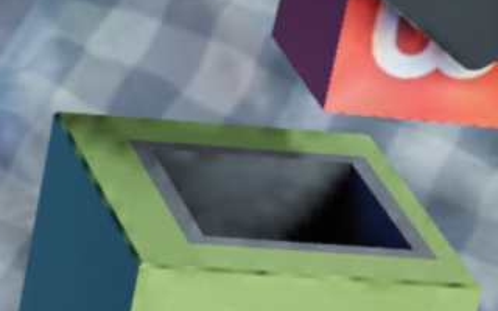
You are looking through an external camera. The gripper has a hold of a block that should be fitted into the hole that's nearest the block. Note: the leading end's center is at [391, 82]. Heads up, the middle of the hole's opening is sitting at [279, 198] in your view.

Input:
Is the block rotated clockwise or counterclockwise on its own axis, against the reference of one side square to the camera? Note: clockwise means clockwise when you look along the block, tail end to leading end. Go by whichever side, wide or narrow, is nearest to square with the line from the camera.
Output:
Counterclockwise
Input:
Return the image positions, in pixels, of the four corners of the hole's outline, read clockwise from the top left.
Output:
[151, 148], [351, 162], [413, 250], [203, 236]
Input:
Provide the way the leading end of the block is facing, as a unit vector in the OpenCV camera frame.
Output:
[-0.17, 0.91, 0.38]
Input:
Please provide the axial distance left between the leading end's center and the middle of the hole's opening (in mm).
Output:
21.4 mm
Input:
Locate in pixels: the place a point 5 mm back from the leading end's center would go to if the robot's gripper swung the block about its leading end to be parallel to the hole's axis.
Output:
[398, 51]
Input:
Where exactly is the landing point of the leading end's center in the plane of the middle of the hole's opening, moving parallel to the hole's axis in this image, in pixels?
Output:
[363, 213]
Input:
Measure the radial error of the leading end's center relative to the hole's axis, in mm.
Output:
12.8 mm
